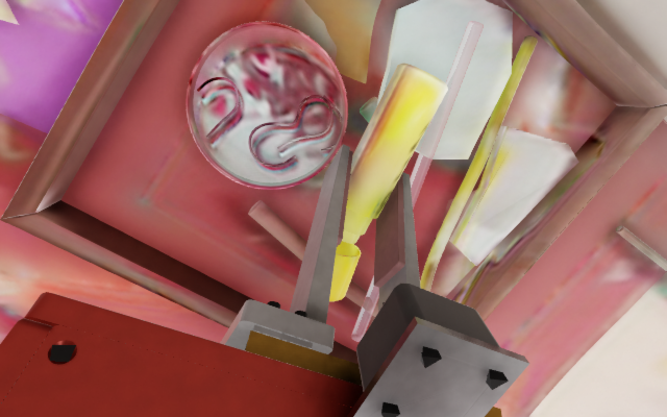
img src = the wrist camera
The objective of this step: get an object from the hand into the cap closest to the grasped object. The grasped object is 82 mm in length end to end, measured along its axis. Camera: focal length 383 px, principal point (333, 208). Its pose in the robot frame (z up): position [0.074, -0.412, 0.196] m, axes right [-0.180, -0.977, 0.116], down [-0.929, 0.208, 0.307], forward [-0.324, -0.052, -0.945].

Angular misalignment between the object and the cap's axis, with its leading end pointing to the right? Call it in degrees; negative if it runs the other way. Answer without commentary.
-8

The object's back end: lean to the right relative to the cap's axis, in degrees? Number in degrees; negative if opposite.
8

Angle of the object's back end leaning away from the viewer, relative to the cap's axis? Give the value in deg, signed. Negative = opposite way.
0

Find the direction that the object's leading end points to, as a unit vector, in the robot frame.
[-0.81, 0.58, -0.06]

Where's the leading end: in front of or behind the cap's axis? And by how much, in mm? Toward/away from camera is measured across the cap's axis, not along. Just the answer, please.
in front, 0.3 mm

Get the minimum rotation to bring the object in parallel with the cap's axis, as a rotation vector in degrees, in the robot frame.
[1, 2, 7]
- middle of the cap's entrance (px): (338, 245)
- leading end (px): (341, 233)
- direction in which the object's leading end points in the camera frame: [-0.43, 0.86, 0.29]
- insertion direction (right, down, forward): [-0.31, 0.91, 0.28]
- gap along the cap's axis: 6.5 mm
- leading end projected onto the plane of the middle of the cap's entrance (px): (336, 245)
